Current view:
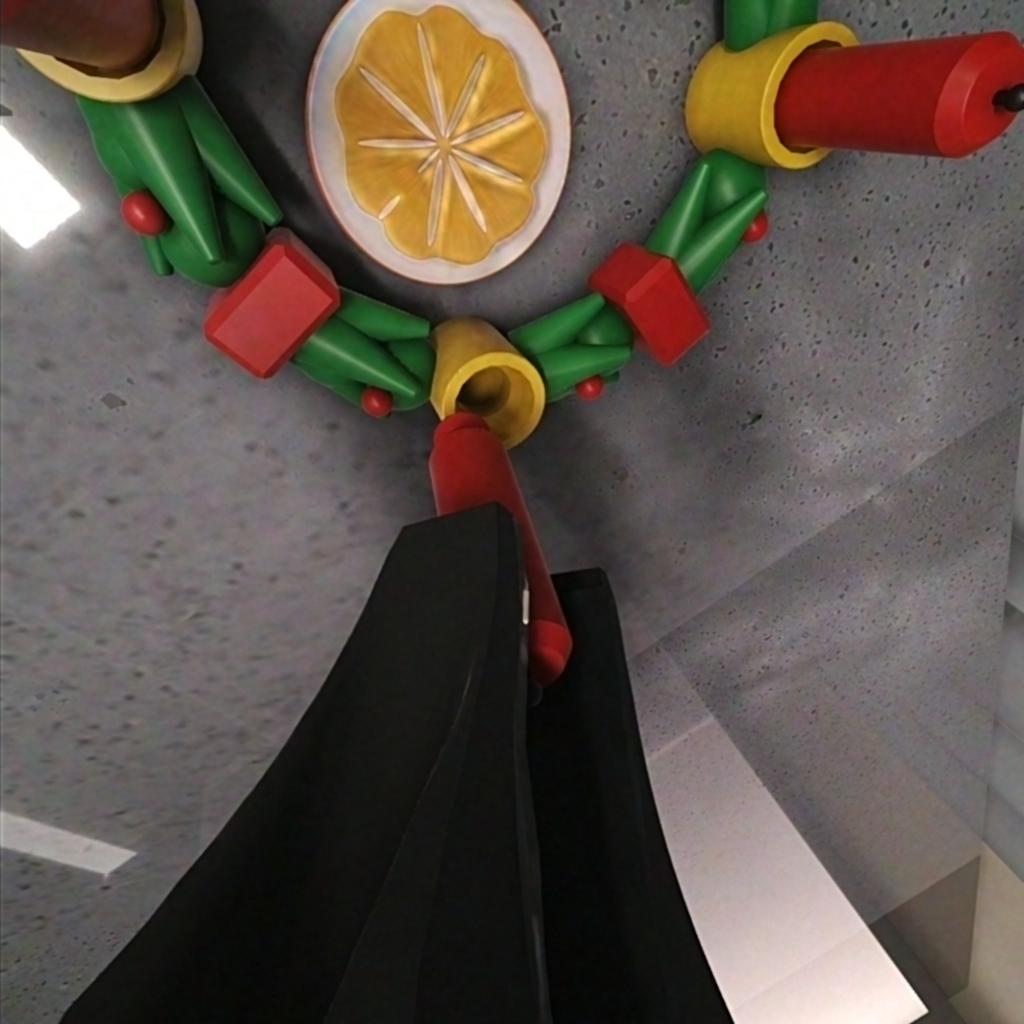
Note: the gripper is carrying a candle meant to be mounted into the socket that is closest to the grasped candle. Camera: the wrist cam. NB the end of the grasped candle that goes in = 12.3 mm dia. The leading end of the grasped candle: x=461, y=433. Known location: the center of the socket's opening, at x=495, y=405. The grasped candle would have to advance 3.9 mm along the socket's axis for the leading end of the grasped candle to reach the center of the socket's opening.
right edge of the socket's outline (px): x=534, y=400
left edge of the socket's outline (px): x=454, y=411
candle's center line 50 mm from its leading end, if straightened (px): x=547, y=577
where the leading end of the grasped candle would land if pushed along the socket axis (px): x=456, y=425

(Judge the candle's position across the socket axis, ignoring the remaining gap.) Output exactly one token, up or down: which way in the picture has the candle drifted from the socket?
down

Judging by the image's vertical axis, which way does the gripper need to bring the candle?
Up

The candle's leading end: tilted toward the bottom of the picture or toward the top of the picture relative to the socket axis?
up

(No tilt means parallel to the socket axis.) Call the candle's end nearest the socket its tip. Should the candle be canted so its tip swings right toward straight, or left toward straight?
Left

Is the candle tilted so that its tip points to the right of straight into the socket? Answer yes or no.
yes
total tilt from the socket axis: 10 deg
